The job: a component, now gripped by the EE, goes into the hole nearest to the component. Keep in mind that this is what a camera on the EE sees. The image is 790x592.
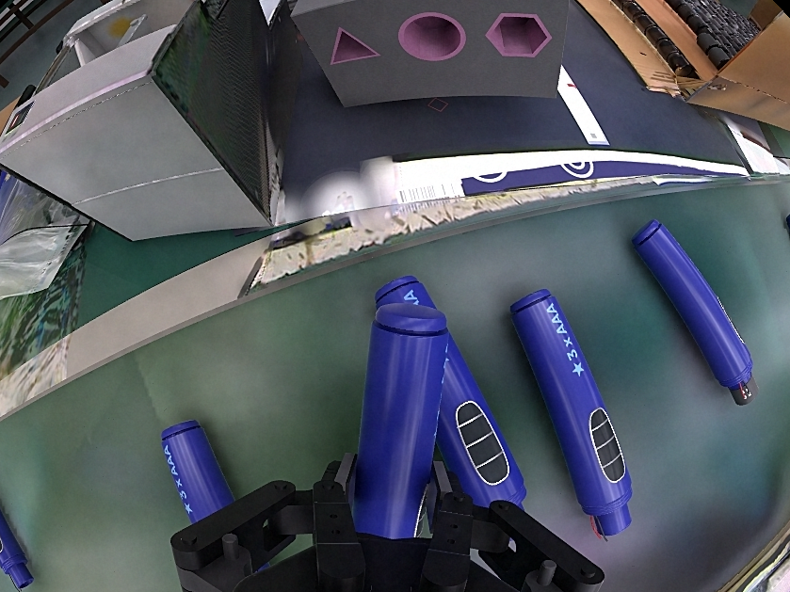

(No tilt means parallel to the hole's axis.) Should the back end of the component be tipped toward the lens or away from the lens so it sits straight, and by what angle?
Toward the lens, 23.2°

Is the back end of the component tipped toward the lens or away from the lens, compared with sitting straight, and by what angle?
Away from the lens, 23.2°

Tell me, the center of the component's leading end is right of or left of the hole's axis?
left

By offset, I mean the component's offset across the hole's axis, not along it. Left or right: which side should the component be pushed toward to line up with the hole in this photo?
right

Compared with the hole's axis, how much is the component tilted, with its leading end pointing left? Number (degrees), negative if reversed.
-2.8

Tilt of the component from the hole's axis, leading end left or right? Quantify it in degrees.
2.8° right
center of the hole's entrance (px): (432,37)
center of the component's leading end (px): (412,309)
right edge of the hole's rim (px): (460,39)
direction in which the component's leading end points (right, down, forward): [0.09, -0.94, -0.34]
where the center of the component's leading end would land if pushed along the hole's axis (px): (426,37)
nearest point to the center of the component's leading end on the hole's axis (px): (420,309)
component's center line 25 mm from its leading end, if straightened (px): (408,370)
